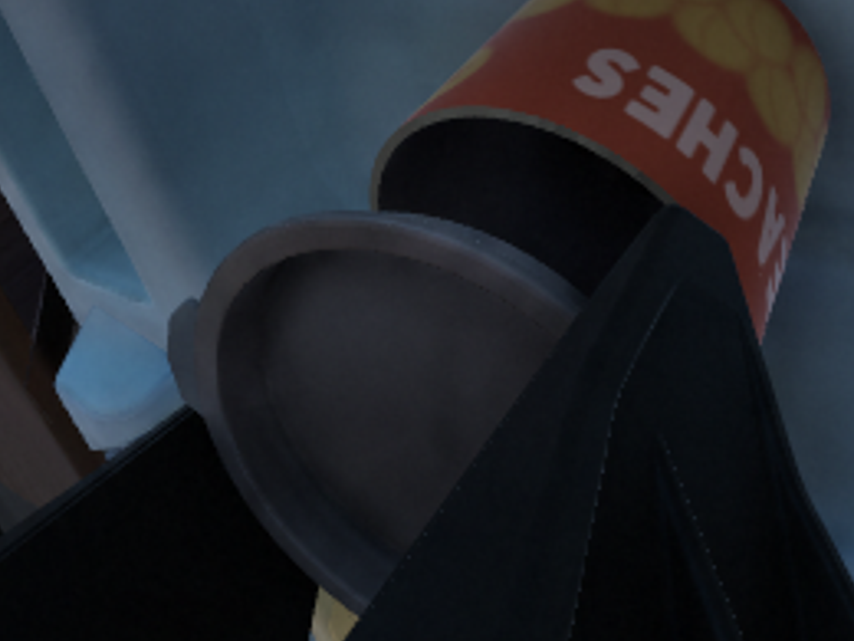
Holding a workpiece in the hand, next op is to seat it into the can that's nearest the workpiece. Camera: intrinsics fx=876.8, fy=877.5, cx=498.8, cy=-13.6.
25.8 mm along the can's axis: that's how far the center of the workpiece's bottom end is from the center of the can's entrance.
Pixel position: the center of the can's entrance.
[542, 281]

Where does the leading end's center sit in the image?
[451, 414]

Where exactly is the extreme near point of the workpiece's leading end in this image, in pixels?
[544, 262]

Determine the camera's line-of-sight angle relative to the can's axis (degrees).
54.9°

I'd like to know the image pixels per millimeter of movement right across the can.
6.9

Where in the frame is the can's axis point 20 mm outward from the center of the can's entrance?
[474, 391]

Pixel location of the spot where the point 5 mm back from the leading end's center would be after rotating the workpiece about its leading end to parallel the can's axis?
[429, 449]

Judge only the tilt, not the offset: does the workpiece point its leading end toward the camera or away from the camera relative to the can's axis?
Away

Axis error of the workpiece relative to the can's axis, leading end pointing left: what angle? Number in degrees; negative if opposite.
1.0

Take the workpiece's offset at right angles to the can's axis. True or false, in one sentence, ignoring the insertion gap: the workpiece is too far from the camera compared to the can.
False, it is not too far from the camera.

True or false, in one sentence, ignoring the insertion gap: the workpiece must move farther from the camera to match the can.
True, it must move farther from the camera.

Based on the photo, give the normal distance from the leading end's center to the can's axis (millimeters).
3.1 mm
